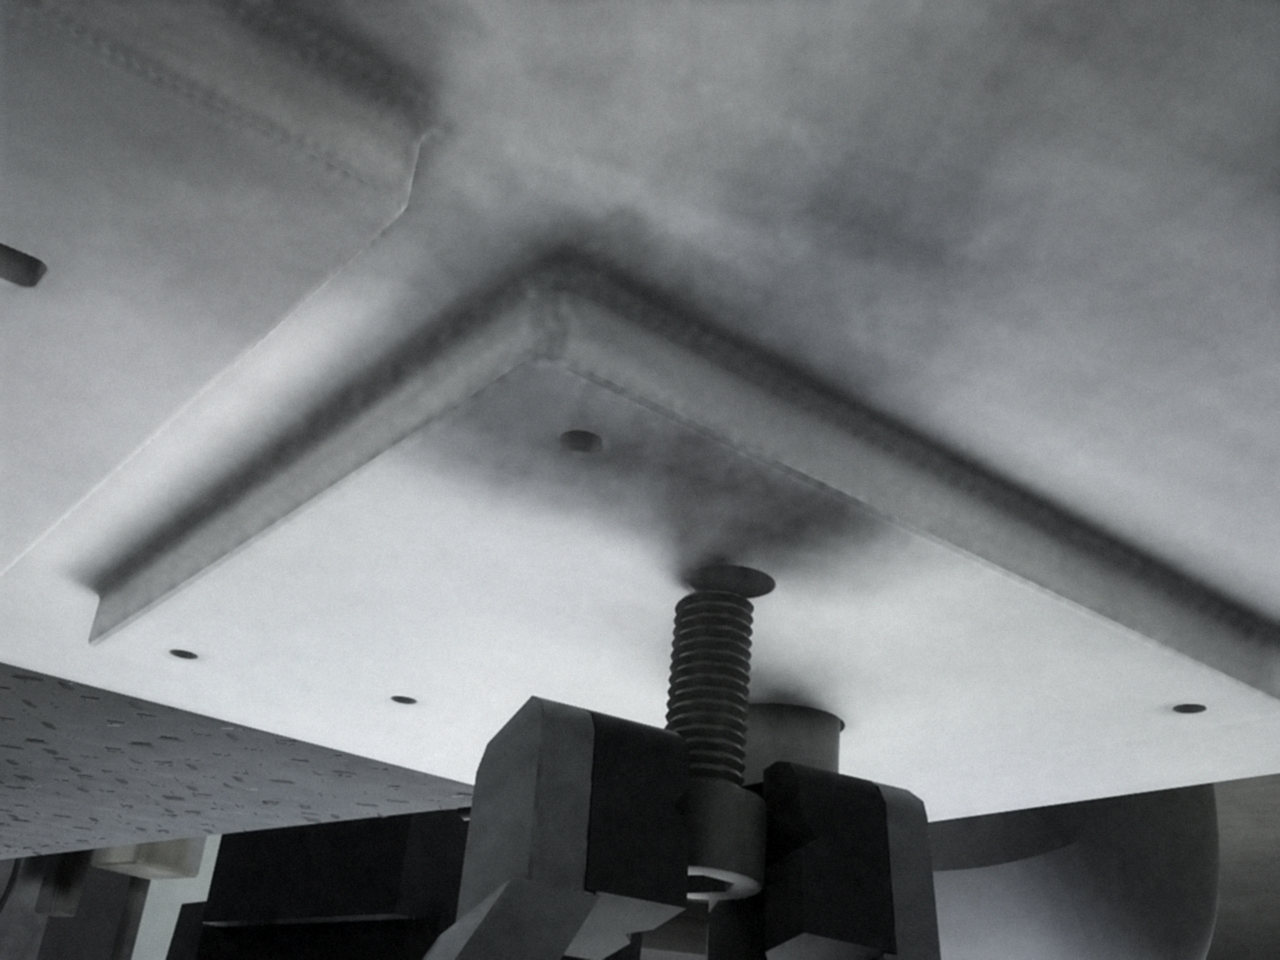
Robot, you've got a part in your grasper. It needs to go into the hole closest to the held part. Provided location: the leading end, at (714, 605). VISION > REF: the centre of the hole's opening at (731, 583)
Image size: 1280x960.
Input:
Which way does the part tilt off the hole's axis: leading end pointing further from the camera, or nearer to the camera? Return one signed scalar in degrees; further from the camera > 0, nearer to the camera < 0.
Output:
+3.6
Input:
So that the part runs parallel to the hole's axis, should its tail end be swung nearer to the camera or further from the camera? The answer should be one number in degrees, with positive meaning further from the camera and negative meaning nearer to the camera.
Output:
+3.6
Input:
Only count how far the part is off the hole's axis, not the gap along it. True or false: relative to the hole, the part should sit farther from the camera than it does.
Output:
False
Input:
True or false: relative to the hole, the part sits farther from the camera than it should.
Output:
True
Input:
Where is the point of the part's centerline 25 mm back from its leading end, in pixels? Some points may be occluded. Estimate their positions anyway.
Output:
(697, 846)
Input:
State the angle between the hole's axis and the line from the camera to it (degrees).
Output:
68.0°
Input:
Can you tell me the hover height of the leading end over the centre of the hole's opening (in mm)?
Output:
1.9 mm
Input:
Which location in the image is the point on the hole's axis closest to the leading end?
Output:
(730, 600)
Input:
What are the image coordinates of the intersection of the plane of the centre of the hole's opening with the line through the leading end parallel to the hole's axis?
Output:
(715, 587)
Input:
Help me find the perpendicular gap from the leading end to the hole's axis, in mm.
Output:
2.3 mm
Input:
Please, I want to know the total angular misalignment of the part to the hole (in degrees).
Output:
3.6°
